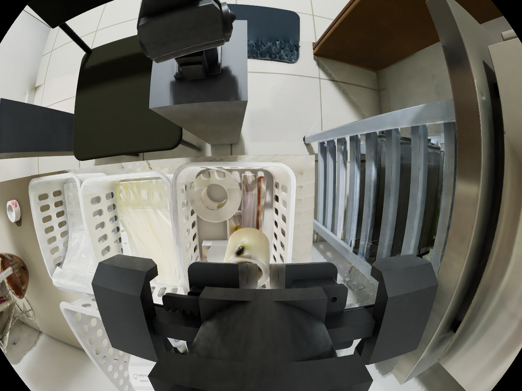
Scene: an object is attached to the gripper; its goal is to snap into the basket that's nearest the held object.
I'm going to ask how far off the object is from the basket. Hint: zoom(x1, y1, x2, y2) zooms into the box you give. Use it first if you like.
zoom(130, 60, 390, 320)
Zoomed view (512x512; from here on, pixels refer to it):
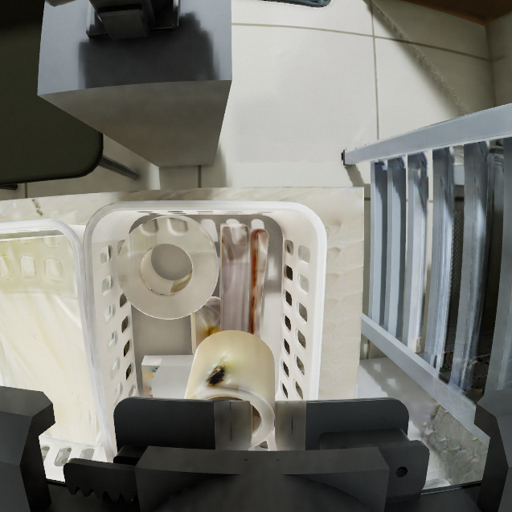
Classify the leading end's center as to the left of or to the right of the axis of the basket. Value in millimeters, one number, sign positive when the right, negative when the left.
13.9
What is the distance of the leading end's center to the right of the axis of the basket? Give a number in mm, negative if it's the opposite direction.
13.9
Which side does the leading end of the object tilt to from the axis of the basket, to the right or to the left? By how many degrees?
Right, 9°
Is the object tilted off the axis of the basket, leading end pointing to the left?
No
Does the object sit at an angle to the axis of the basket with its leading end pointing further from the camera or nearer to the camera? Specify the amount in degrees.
Nearer, 14°
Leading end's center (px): [234, 363]
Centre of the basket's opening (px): [206, 358]
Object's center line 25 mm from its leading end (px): [230, 397]
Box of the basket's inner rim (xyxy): [89, 210, 321, 473]
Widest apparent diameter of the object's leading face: 80 px
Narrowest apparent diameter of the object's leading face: 62 px
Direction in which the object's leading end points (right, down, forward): [0.02, -0.41, 0.91]
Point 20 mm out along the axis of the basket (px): [206, 374]
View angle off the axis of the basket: 23°
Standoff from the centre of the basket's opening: 10.8 mm
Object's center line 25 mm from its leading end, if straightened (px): [238, 385]
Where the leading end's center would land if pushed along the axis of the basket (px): [232, 355]
